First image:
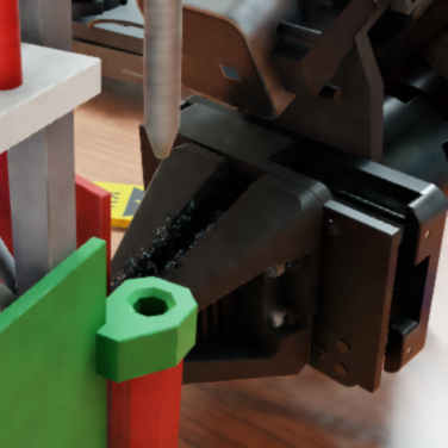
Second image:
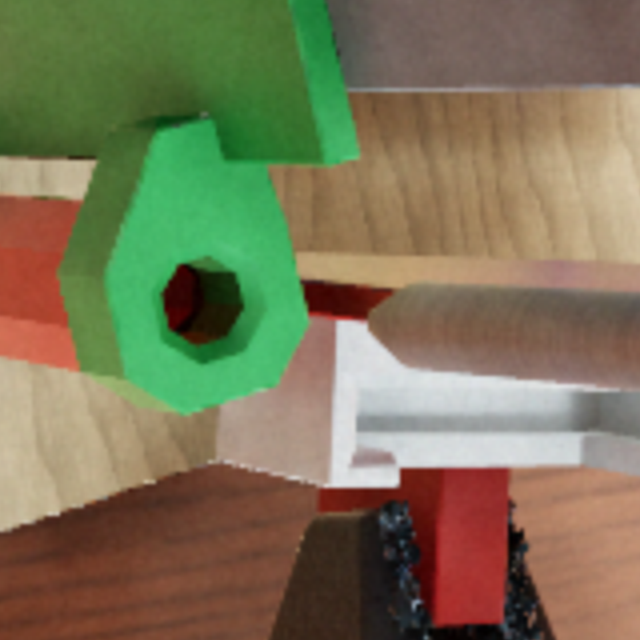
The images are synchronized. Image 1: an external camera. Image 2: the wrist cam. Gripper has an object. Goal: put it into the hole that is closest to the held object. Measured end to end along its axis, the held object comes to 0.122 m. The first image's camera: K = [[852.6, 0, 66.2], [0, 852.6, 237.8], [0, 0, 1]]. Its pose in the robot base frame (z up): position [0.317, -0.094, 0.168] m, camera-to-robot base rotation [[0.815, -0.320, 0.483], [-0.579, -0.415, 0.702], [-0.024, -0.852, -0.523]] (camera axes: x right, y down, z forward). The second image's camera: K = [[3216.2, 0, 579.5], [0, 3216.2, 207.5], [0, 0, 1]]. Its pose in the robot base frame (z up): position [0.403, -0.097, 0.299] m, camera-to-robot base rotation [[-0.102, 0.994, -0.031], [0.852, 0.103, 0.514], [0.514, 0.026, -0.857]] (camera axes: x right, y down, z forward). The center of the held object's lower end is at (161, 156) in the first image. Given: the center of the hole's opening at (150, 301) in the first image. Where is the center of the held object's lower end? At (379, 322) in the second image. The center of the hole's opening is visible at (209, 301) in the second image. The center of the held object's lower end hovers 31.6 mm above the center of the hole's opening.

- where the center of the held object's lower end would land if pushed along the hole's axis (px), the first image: (156, 305)
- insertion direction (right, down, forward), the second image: [-0.51, -0.03, 0.86]
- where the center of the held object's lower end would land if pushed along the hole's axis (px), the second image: (190, 299)
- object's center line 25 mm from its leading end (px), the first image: (162, 13)
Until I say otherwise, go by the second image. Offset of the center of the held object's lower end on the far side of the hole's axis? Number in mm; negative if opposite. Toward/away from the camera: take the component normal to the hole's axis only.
-1.6
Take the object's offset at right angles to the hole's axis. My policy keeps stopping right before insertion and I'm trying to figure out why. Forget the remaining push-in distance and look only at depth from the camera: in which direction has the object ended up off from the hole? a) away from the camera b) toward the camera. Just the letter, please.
b
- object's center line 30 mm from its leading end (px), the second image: (614, 339)
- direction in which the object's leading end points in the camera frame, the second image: [-0.53, 0.00, 0.85]
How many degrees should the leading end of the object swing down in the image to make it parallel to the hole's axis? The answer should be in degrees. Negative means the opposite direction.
-1.4
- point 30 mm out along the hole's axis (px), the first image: (155, 161)
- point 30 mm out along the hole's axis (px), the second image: (389, 323)
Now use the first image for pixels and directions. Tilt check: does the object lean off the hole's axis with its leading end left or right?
right
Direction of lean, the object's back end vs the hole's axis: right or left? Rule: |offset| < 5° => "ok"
ok
